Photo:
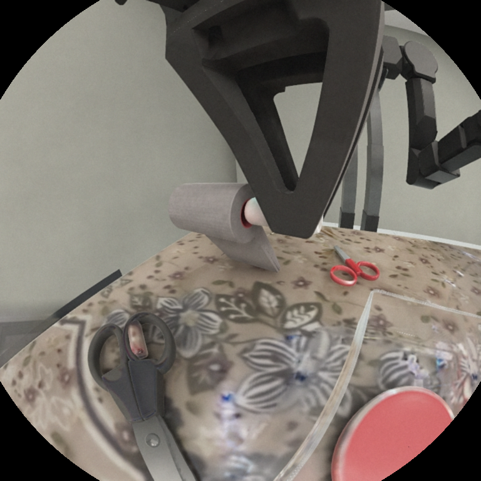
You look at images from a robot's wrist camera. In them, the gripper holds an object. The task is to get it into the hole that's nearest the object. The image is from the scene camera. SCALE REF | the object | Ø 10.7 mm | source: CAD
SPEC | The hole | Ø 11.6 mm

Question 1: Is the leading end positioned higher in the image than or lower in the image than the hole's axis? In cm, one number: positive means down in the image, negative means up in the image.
-0.13
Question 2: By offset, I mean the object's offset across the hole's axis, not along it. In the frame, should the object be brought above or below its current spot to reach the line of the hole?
Below
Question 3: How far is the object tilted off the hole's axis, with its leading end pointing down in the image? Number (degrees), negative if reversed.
0
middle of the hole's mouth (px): [249, 213]
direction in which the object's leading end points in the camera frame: [-0.81, -0.18, 0.55]
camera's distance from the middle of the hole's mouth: 8.1 cm
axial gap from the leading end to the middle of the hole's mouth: 0.24 cm
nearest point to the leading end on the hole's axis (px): [253, 214]
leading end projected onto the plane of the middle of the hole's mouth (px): [245, 210]
